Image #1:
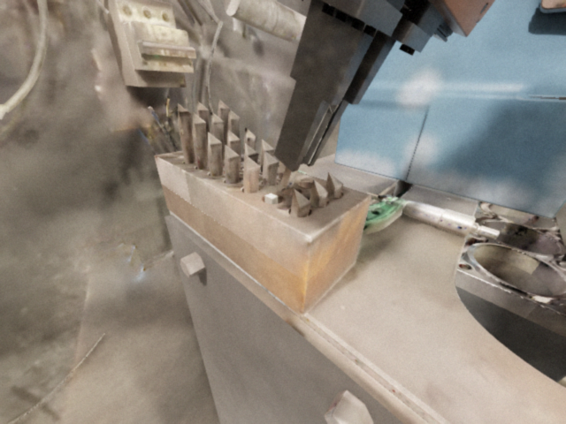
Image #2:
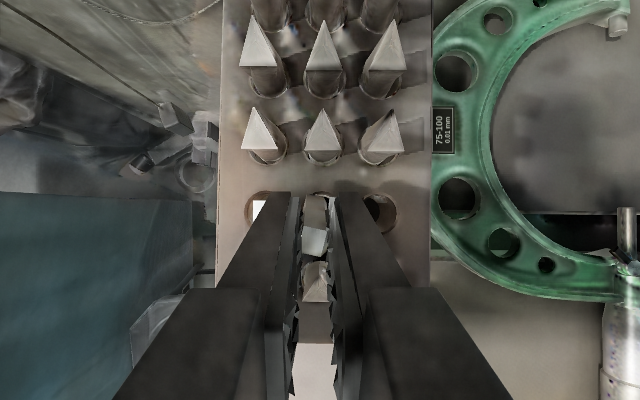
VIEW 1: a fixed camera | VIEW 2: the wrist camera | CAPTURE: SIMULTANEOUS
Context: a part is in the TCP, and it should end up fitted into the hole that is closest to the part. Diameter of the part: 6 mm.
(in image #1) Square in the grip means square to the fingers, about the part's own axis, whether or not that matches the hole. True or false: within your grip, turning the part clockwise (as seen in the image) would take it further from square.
True
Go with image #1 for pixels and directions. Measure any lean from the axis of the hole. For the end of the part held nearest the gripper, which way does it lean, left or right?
right
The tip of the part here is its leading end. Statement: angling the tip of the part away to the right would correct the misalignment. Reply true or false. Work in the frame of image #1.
true
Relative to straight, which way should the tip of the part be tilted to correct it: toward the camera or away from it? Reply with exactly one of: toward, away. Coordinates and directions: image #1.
toward
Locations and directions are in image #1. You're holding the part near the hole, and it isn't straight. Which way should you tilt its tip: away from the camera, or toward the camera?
toward
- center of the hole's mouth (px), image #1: (291, 191)
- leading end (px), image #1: (286, 185)
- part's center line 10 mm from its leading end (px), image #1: (291, 172)
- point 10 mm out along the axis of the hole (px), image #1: (292, 176)
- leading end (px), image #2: (314, 205)
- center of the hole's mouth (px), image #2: (321, 213)
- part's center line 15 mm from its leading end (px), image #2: (314, 222)
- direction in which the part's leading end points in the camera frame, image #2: [-0.02, -0.27, 0.96]
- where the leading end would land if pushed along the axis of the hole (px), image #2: (314, 205)
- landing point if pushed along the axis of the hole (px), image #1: (286, 191)
